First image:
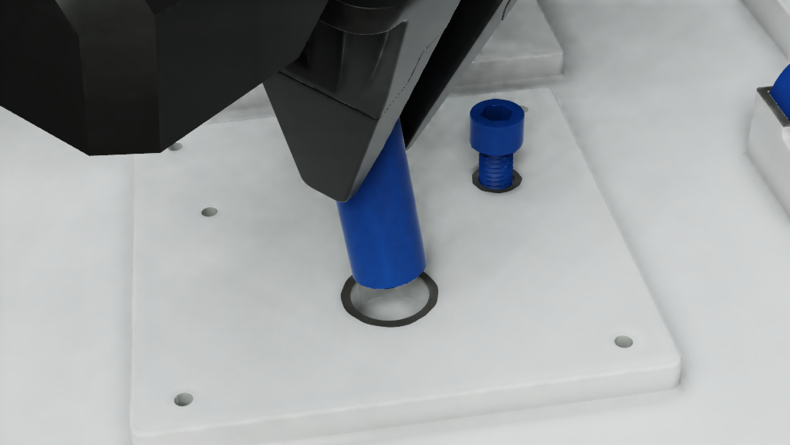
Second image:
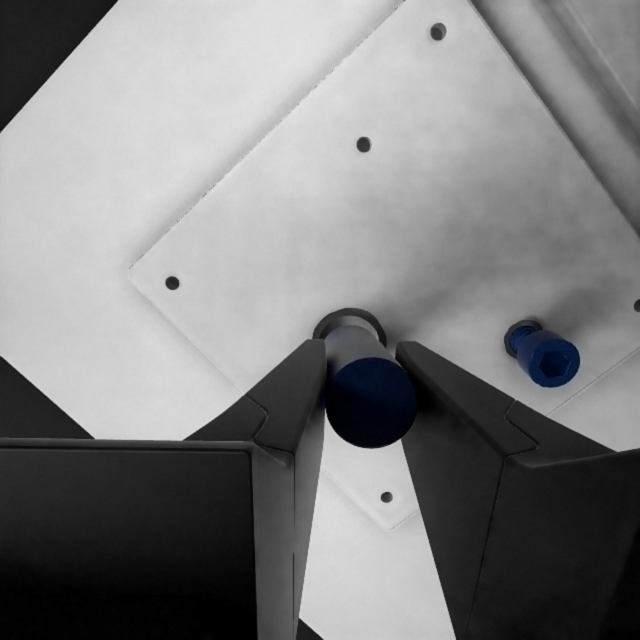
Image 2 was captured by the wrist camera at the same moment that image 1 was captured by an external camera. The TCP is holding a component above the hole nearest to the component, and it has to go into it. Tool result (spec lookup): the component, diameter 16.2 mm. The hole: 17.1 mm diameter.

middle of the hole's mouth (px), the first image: (389, 294)
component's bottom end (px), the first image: (389, 268)
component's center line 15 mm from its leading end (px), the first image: (377, 208)
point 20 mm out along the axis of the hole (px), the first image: (386, 220)
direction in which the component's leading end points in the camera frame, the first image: [0.17, 0.84, 0.51]
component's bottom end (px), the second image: (350, 354)
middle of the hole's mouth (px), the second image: (348, 345)
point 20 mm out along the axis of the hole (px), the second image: (353, 372)
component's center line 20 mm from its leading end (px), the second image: (357, 370)
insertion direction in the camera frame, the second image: [0.00, -0.28, 0.96]
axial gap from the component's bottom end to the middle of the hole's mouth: 7.1 mm
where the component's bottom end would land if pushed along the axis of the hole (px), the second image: (349, 345)
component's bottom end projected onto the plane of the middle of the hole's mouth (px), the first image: (390, 294)

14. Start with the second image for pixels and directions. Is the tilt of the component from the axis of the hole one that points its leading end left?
yes

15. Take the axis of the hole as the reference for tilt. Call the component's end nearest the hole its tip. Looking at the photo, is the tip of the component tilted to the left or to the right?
To the left.

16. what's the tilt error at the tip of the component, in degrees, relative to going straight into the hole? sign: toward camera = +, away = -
-10°

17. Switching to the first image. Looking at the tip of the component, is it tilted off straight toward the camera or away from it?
Toward

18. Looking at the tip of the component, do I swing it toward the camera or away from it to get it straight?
Away
